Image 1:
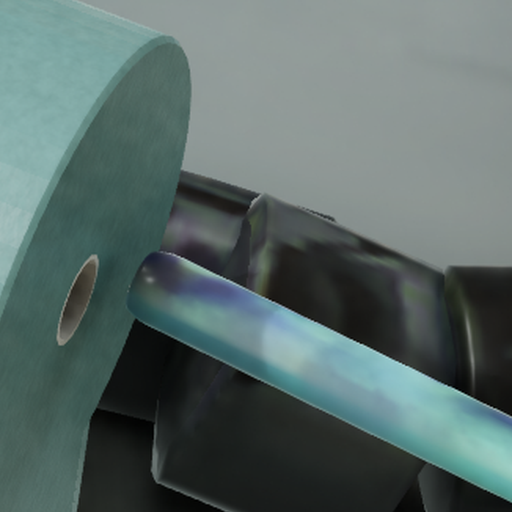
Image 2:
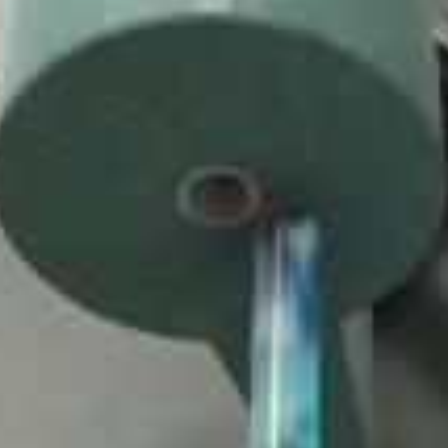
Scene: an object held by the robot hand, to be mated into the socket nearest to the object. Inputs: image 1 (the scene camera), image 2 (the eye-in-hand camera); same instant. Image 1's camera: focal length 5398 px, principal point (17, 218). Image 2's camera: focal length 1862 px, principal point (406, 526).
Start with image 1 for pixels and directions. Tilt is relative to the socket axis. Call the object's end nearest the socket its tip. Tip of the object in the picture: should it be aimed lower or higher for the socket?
lower
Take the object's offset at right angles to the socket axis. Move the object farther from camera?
No
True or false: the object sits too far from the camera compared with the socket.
True
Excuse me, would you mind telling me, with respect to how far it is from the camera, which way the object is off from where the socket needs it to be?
Too far from the camera
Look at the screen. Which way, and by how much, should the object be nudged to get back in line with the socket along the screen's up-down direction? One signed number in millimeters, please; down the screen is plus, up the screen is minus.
+4 mm
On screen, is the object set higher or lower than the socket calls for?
higher
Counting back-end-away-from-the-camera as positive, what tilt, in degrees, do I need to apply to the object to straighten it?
-2 degrees
